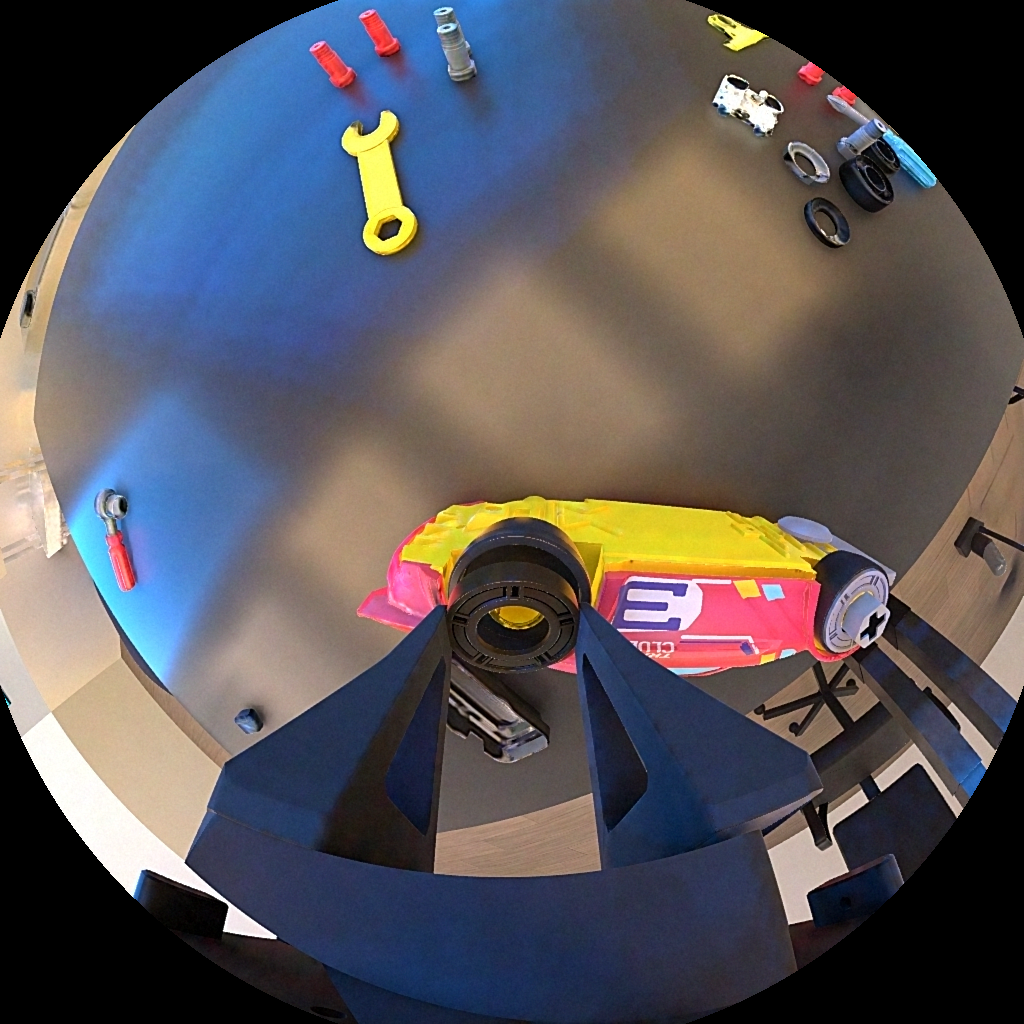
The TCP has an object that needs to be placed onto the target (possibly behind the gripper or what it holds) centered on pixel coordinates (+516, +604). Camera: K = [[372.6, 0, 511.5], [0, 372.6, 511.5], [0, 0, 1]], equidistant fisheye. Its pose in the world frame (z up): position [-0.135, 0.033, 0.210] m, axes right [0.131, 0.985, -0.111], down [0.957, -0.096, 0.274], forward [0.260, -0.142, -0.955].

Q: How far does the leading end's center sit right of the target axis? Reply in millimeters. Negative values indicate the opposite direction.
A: -0.7

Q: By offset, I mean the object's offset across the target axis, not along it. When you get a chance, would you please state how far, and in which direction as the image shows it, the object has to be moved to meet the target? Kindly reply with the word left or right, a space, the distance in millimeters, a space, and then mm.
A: right 0.7 mm

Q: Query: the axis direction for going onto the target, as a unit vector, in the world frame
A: [0.00, 0.00, -1.00]

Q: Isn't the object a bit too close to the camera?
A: Yes

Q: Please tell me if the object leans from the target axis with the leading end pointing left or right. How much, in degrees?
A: Left, 8.9 deg

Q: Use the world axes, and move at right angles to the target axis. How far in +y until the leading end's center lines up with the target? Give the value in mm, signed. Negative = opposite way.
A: 0.1

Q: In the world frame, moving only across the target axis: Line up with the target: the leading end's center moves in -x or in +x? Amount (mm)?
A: +x, 2.1 mm

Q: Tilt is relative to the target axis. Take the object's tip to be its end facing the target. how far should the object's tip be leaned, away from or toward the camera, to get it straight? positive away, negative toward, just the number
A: +12.0°

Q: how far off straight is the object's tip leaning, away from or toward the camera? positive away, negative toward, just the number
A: -12.0°

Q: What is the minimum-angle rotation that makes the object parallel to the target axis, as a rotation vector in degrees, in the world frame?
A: [5, -14, 0]
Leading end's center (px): (512, 612)
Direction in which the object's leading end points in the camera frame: [-0.01, -0.49, 0.87]
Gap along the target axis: 8.4 mm
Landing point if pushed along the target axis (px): (515, 598)
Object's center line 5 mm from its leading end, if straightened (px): (510, 621)
